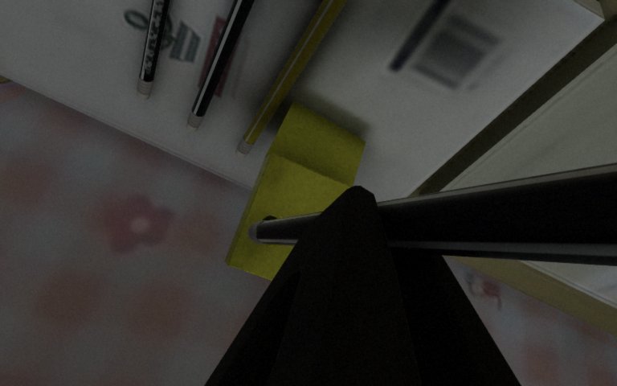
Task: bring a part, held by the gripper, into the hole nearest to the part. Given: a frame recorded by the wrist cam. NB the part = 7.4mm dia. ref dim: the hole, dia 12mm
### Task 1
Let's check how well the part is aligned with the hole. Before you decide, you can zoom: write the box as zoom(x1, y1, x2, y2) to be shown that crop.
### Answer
zoom(160, 130, 310, 280)
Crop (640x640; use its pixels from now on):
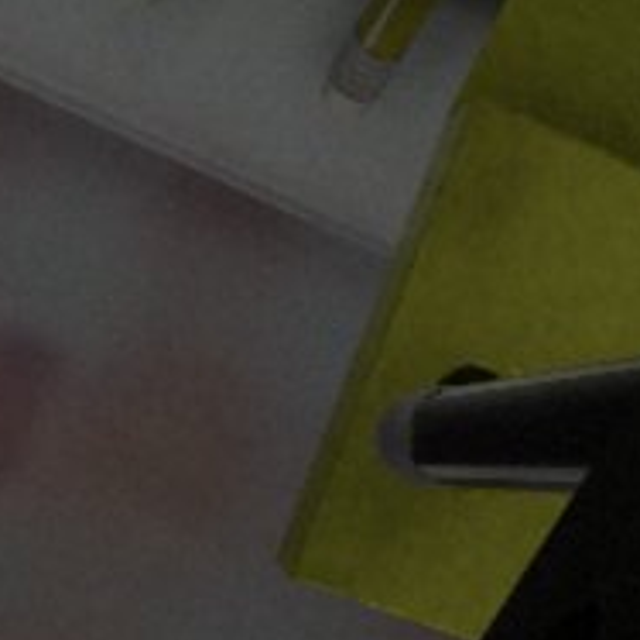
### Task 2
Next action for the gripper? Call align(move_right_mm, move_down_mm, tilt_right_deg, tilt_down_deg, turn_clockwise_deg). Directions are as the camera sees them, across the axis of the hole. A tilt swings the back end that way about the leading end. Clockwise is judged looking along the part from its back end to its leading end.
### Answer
align(8.5, -0.2, -3, 3, 0)
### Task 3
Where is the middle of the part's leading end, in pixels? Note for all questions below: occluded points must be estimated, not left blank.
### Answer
[411, 438]
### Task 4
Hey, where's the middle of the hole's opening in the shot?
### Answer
[485, 430]
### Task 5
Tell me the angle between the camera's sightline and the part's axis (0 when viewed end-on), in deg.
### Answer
12°
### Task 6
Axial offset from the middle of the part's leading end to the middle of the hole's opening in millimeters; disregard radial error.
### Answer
Hard to tell from nearly end-on: probably 7 to 24 mm. A side view would help.
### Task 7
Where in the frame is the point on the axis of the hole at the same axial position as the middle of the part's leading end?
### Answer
[514, 435]
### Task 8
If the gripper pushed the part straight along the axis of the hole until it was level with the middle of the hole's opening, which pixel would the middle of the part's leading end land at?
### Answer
[389, 434]
